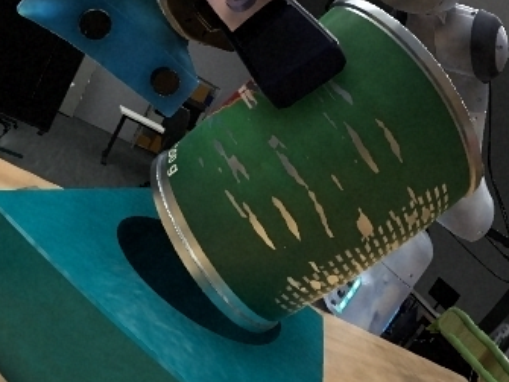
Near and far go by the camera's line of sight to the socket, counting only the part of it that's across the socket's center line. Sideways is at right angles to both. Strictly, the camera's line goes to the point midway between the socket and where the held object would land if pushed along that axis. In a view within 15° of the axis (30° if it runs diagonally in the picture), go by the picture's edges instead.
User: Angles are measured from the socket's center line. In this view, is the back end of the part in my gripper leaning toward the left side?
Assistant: No

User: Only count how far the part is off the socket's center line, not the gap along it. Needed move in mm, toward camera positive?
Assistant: -2.9 mm

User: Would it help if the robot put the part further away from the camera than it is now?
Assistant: Yes

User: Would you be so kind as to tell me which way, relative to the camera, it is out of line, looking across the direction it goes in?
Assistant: Toward the camera

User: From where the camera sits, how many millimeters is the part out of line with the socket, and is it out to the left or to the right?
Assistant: 2.1 mm, to the left

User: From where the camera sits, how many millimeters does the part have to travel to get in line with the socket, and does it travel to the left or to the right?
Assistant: 2.1 mm, to the right

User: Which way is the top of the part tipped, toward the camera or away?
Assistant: toward

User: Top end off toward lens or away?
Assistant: toward
